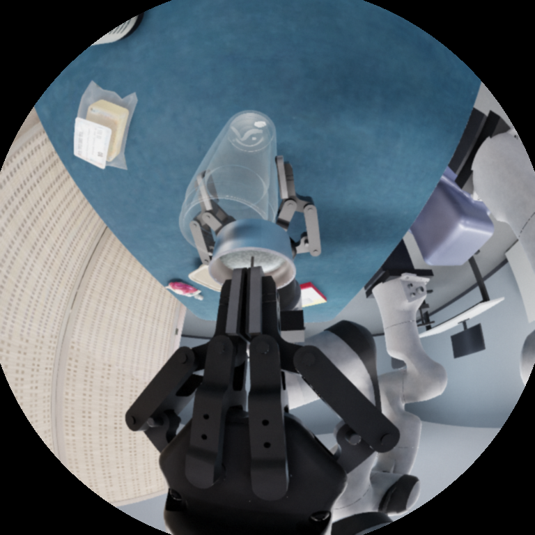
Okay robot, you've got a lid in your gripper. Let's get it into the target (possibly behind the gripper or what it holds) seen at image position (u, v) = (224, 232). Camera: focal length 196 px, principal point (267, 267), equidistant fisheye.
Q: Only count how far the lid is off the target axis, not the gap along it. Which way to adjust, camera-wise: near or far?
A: Near.
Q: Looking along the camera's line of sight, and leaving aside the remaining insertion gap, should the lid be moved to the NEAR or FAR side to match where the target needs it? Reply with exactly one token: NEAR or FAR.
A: NEAR
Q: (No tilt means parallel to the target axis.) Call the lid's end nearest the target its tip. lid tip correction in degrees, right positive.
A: 2
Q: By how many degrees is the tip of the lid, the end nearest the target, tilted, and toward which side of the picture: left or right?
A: 2° to the left
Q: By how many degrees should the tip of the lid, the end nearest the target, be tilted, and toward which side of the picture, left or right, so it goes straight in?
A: 2° to the right
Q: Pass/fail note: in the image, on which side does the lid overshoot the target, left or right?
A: Right
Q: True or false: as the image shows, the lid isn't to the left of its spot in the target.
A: True
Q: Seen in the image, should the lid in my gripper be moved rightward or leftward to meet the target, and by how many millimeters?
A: Leftward, 18.9 mm
